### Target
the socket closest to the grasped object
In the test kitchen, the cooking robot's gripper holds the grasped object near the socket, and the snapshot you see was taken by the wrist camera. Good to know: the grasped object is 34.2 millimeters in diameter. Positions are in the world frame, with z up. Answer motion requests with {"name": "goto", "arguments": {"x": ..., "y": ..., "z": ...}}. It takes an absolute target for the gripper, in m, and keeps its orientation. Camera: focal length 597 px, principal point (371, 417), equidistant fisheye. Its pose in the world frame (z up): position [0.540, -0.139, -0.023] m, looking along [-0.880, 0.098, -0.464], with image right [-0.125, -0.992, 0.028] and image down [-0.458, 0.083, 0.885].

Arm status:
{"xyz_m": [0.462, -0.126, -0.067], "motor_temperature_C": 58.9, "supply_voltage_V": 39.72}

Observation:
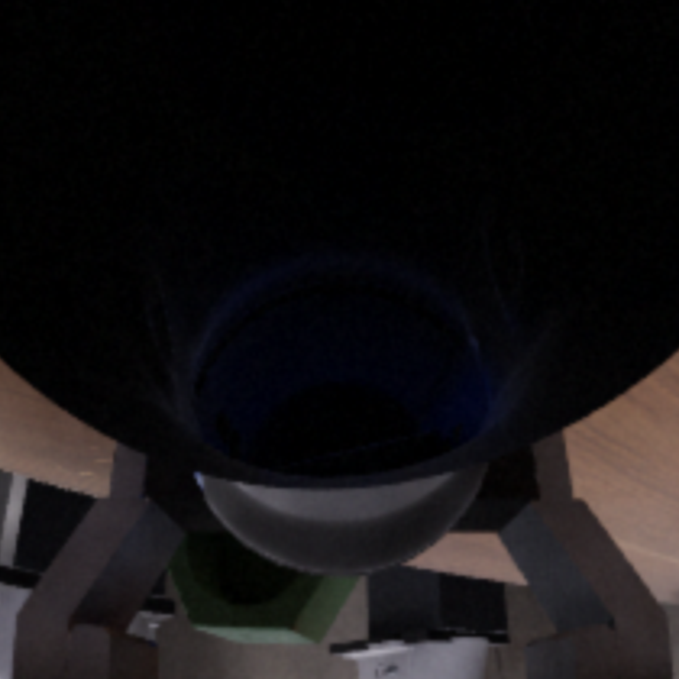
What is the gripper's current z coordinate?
-0.067
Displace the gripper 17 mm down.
{"name": "goto", "arguments": {"x": 0.462, "y": -0.126, "z": -0.084}}
